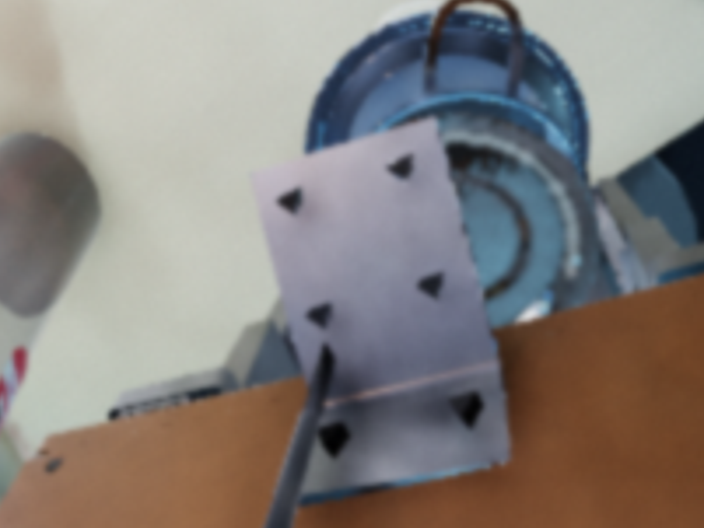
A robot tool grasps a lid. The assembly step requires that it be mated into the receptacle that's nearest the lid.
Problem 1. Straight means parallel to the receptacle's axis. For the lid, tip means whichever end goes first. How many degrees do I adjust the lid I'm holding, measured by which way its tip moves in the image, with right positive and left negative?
-6°

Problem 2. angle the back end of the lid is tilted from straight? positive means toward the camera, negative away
+4°

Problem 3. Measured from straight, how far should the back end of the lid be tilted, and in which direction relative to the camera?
4°, away from the camera

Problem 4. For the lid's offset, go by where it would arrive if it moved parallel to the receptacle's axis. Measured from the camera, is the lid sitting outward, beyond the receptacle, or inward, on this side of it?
Outward

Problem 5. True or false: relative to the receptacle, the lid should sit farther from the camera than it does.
False

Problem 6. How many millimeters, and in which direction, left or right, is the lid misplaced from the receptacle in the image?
4 mm, left

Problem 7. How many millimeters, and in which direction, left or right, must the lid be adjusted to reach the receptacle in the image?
4 mm, right
